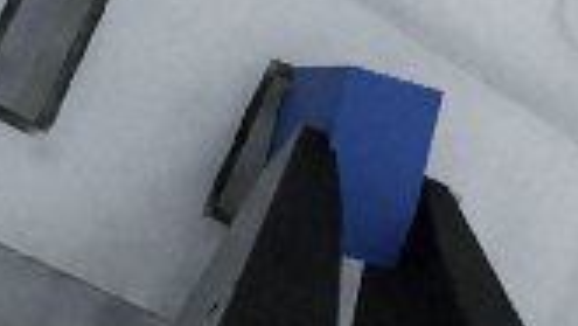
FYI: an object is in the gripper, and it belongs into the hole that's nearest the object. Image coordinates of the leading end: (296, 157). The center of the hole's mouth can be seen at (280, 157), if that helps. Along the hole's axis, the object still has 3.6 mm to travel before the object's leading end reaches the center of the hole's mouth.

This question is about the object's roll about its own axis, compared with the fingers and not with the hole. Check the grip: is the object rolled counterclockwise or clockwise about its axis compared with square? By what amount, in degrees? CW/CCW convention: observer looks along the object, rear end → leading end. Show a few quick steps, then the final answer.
Across its leading end, its midline runs from (281, 219) to (310, 96)
Square in the fingers, that would run from (272, 216) to (319, 99)
So it's rolled about 9° counterclockwise
Final answer: 9 degrees counterclockwise
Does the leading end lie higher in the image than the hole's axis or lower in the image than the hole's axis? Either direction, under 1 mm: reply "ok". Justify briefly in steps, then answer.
Leading end at (296, 157), hole at (280, 157)
Gap along the axis ≈ 3.6 mm
Pushed straight in, it lands at (282, 155)
Its miss has a component of 2.0 px up in the image
Scale that way ≈ 7.57 px/mm
Offset = 2.0 / 7.57 = 0.3 mm
Final answer: ok
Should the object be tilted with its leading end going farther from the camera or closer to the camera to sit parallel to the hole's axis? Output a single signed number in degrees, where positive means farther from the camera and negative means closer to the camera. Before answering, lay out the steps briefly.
If it were straight, the object would be seen about 31° from end-on
It's seen about 20° from end-on
Its rear end leans 31 - 20 = 11° closer to the camera, so its leading end points farther from the camera
Final answer: -11
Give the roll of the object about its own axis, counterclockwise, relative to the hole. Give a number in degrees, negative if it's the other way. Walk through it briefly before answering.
Across its leading end, its midline runs from (281, 219) to (310, 96)
Matched to the hole, that would run from (269, 215) to (322, 100)
So it's rolled about 12° counterclockwise
Final answer: +12
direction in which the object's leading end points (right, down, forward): [-0.32, -0.03, 0.95]
